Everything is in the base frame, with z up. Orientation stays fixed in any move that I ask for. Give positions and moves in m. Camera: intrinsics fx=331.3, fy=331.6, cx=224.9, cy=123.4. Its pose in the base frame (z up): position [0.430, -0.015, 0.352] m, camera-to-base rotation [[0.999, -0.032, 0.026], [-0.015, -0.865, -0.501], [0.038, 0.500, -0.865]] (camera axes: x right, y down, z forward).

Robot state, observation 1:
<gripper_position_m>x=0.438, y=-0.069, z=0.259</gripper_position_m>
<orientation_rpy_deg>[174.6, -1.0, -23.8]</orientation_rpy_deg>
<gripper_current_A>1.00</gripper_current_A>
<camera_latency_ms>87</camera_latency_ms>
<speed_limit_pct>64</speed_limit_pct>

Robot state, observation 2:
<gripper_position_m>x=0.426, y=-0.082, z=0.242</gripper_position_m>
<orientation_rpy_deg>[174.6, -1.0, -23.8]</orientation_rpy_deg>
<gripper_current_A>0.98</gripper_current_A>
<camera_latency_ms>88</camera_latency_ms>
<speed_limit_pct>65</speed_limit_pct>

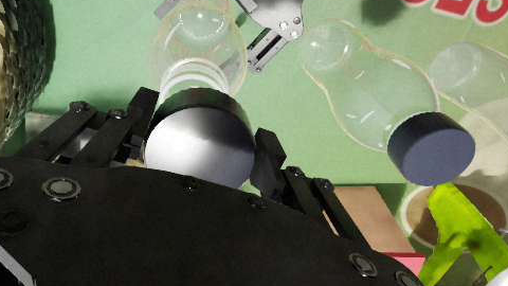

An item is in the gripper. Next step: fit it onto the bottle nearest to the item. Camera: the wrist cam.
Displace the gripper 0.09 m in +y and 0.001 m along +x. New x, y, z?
x=0.427, y=0.008, z=0.242

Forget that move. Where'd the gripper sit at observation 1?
x=0.438, y=-0.069, z=0.259

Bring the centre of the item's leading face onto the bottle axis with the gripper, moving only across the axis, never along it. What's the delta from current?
x=-0.005, y=-0.004, z=0.000
